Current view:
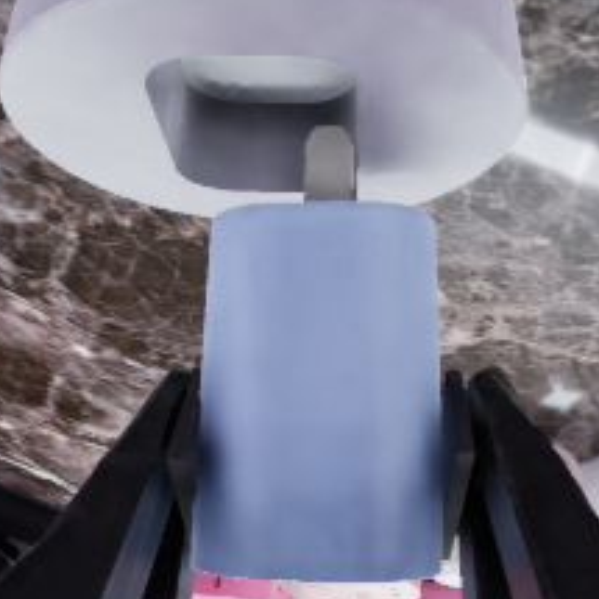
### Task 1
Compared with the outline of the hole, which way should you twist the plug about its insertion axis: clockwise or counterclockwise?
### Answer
Twist it clockwise.

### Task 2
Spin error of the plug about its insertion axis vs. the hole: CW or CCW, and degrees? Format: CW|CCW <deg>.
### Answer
CCW 5

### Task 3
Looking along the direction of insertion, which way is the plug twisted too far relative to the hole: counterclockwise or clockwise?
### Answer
counterclockwise

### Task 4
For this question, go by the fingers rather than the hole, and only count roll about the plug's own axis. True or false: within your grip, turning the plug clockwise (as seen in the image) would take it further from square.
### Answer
False

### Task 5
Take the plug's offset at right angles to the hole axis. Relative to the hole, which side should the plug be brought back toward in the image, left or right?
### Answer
Left
